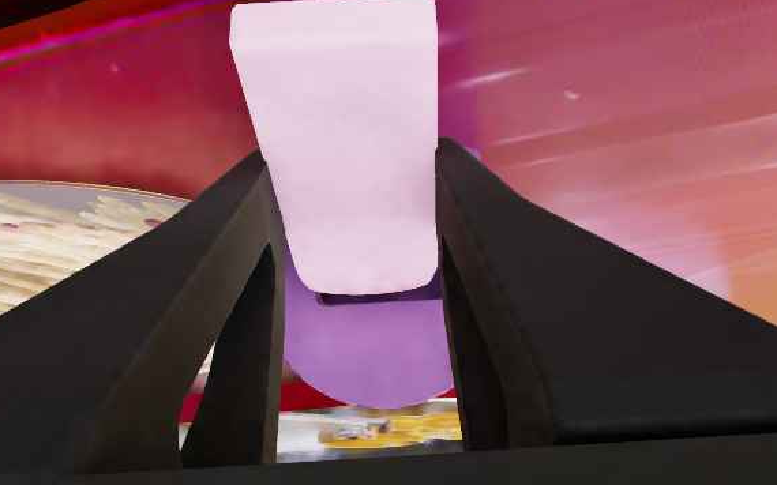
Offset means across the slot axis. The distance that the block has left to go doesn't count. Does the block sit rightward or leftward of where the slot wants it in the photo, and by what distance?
Leftward, 2.3 mm
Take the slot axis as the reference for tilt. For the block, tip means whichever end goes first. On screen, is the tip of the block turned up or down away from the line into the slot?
down
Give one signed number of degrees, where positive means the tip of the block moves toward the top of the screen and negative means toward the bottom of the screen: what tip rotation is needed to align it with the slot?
26
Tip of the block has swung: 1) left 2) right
2
